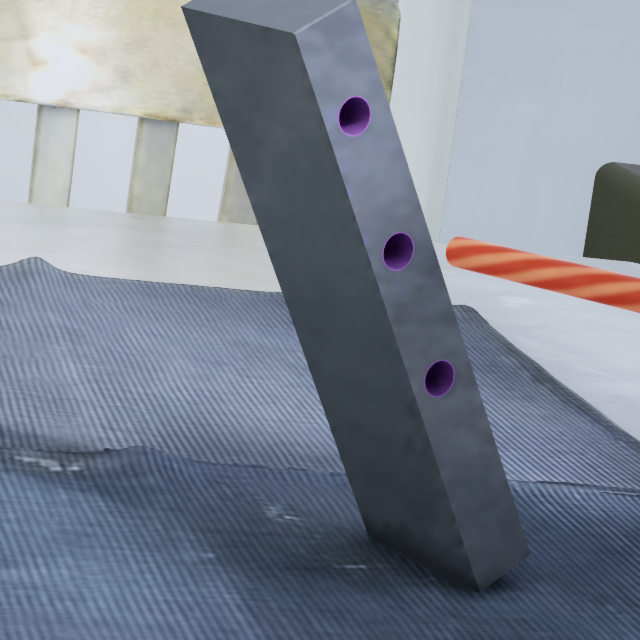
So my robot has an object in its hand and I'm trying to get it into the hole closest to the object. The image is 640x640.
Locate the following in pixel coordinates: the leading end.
[456, 251]
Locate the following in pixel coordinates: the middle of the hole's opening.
[398, 251]
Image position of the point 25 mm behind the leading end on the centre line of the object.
[516, 265]
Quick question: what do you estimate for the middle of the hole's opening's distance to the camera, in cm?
66.8 cm
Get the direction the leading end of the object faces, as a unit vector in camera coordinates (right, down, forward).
[-0.59, -0.18, 0.78]
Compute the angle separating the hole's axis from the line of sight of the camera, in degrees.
40°
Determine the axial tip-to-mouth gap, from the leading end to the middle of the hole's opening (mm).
23.6 mm
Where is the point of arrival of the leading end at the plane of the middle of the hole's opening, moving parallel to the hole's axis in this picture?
[403, 233]
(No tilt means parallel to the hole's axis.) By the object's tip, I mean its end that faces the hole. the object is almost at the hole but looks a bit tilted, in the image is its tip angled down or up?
its tip is angled down.
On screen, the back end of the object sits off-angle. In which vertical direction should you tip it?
Down
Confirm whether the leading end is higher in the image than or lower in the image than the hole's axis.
higher
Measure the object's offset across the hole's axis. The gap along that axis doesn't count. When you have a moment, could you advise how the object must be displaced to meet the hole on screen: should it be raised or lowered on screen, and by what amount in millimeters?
Lowered, 5.2 mm
